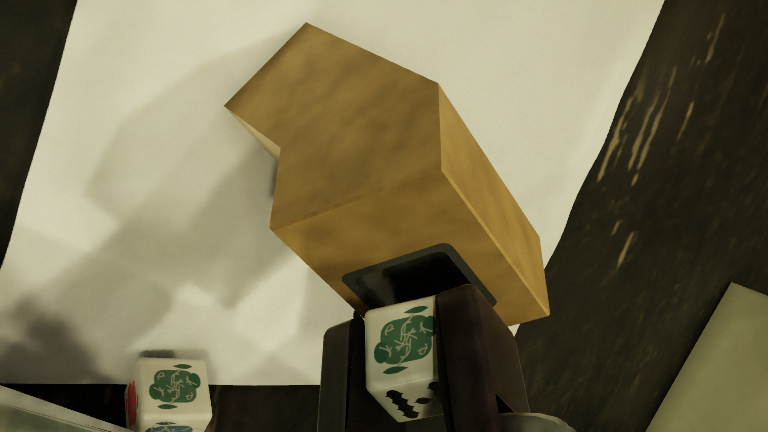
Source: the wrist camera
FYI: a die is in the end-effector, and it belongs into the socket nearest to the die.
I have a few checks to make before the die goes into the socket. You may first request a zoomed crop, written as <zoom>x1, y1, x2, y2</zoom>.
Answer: <zoom>330, 200, 560, 430</zoom>
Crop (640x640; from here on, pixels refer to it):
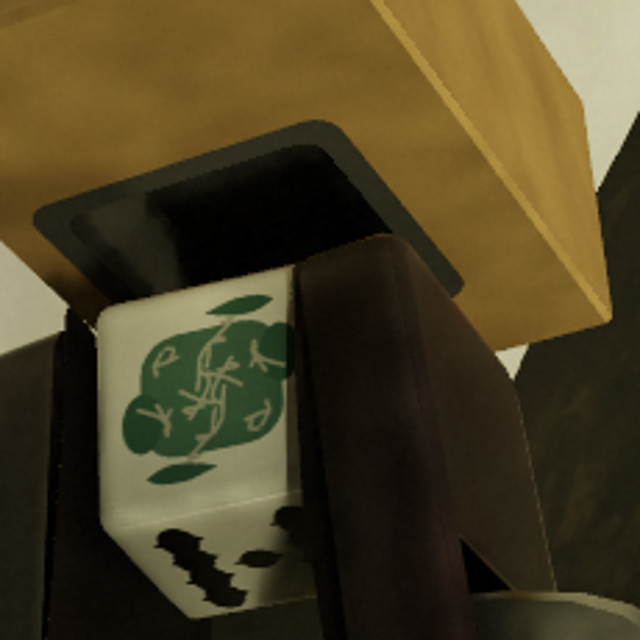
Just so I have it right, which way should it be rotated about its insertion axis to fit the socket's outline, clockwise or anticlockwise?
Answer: Anticlockwise
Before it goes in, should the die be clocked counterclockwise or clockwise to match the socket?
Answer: counterclockwise
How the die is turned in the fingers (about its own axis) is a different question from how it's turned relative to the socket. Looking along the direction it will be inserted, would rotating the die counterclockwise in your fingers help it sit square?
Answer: Yes
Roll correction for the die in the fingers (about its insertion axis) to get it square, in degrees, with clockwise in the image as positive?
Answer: -9°
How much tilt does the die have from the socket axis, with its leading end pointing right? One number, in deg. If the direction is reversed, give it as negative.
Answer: -3
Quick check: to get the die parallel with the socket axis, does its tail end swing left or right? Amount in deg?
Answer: 3° left
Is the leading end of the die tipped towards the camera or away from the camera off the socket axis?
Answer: Towards
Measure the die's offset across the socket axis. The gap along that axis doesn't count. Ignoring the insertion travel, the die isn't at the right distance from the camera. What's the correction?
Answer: Move it farther from the camera.
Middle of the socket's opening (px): (251, 253)
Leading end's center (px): (245, 334)
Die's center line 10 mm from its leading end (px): (255, 469)
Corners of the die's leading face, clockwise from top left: (90, 302), (325, 248), (392, 363), (173, 410)
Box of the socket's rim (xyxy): [59, 138, 437, 354]
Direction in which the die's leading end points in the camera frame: [-0.04, -0.79, 0.61]
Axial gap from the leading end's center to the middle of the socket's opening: 8.0 mm
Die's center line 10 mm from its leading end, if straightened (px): (247, 466)
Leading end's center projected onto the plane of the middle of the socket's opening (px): (244, 236)
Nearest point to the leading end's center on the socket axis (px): (252, 351)
